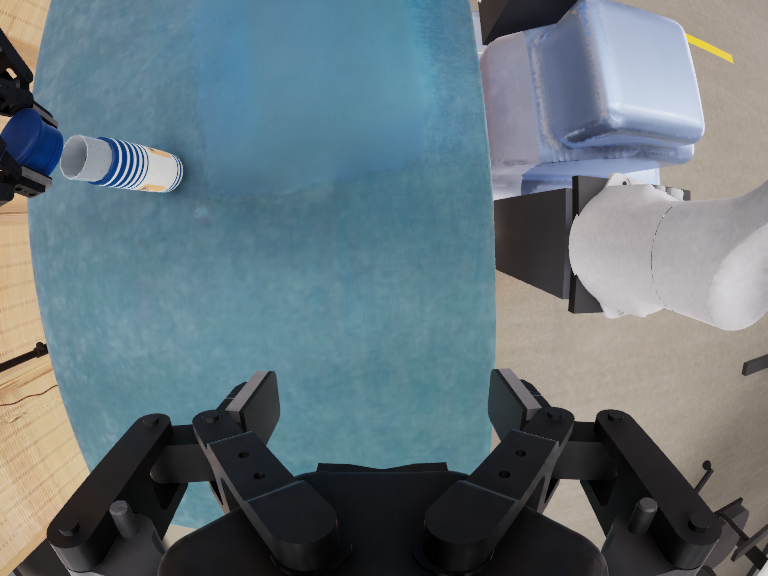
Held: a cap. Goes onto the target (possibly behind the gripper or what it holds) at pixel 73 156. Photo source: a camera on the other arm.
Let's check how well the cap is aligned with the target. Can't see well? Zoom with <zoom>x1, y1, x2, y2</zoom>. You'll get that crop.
<zoom>0, 80, 150, 230</zoom>
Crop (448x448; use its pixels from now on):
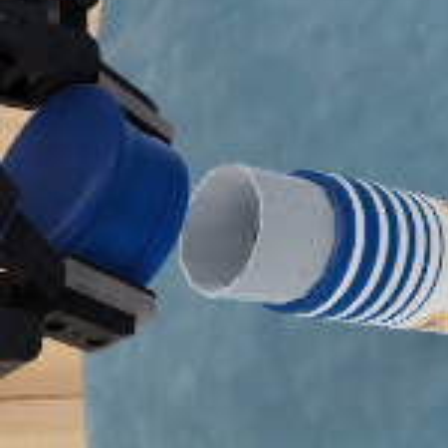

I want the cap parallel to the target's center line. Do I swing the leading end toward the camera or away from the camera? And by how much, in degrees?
6 degrees toward

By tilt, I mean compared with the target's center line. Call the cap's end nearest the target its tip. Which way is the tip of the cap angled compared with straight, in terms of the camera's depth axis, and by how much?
Away from the camera, 6°

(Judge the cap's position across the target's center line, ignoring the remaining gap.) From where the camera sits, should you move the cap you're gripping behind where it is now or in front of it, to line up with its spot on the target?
Behind

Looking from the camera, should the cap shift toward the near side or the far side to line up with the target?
Far side

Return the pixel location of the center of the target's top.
(219, 229)

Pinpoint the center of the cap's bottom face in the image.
(128, 224)

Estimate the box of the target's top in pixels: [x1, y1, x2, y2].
[179, 162, 262, 297]

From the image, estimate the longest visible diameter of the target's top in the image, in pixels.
137

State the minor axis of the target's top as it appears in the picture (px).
79

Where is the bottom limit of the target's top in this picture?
(206, 296)

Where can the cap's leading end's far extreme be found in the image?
(80, 215)

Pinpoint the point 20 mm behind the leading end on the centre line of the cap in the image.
(85, 197)

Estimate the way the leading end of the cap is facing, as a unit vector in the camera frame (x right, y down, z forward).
[-0.16, 0.06, 0.98]

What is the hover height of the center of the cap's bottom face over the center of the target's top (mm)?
40.6

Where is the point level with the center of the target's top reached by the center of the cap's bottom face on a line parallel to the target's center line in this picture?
(224, 237)
